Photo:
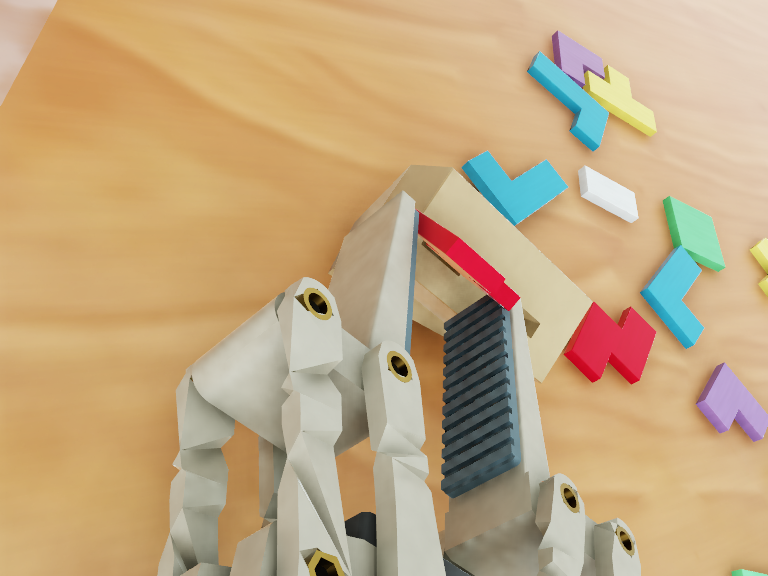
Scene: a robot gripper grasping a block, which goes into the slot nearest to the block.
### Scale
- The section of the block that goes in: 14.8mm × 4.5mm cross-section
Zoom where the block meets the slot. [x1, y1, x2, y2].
[410, 90, 700, 380]
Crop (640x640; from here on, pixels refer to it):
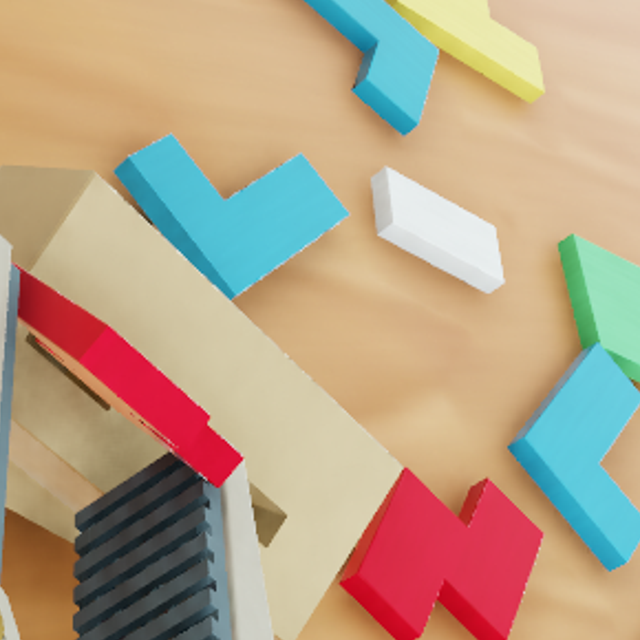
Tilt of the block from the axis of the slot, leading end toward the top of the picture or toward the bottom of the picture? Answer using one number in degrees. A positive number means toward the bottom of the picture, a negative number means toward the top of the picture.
-10
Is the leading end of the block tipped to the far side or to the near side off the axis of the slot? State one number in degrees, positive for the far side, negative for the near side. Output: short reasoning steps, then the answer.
Leading end at (88, 362)
30 mm back along its center line: (187, 434)
If it were straight, that would be at (239, 398)
The difference has a component of 36.9 px to the near side
At about 7.48 px/mm, that's 36.9 / 7.48 = 4.9 mm
Its tail end leans asin(4.9 / 30) = 9° that way, so its leading end points to the far side
Answer: 9
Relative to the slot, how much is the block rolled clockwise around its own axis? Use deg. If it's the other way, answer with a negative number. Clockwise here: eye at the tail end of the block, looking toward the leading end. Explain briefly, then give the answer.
Across its leading end, its midline runs from (76, 376) to (100, 348)
Matched to the slot, that would run from (76, 376) to (100, 347)
So it's rolled about 1° clockwise
Answer: 1
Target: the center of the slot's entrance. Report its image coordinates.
(78, 358)
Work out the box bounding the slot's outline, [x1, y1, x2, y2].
[24, 303, 131, 412]
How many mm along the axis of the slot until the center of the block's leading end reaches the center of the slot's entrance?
2.3 mm
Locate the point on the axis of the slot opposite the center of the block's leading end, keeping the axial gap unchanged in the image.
(88, 361)
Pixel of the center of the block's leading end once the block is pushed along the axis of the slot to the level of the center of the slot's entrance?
(78, 359)
